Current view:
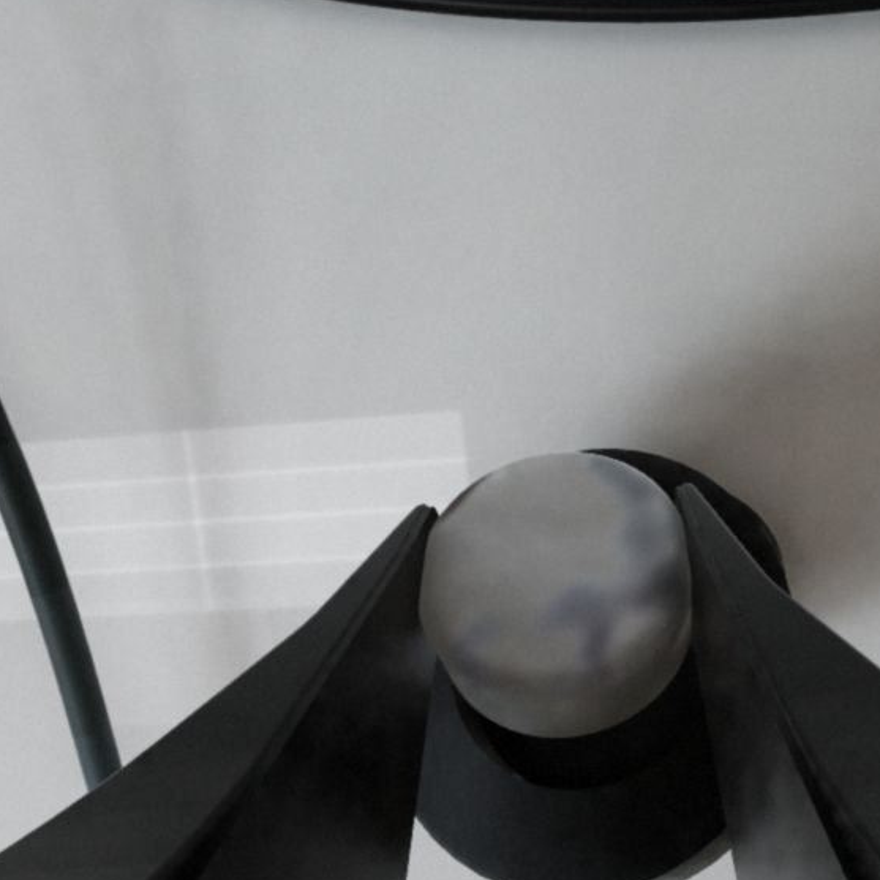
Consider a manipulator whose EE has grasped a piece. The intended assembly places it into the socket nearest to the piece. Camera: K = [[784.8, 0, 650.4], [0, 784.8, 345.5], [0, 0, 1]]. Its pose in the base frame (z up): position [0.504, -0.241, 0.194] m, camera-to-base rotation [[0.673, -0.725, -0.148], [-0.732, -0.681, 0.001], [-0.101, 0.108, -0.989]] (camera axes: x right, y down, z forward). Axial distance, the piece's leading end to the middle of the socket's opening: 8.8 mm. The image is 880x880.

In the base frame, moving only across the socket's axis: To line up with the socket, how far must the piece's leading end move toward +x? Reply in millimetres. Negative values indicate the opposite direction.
-1
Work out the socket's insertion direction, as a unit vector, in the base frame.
[-0.42, -0.52, -0.75]
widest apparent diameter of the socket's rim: 286 px
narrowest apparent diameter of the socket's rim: 258 px
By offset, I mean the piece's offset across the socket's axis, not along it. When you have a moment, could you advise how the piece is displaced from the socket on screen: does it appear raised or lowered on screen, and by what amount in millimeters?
Raised, 2 mm
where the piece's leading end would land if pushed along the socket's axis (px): [581, 624]
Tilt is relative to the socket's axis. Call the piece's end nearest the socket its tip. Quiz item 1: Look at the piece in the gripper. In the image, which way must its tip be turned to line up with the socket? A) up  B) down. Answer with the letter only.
A
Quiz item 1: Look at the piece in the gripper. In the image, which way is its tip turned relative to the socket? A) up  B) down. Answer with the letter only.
B
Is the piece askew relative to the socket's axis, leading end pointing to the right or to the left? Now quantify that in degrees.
left, 7 degrees
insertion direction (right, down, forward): [0.17, 0.57, 0.80]
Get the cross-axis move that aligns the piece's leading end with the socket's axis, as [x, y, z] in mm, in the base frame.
[-1.0, -1.2, 1.4]
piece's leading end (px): [568, 609]
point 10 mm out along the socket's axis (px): [566, 620]
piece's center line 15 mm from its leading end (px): [556, 559]
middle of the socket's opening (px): [581, 637]
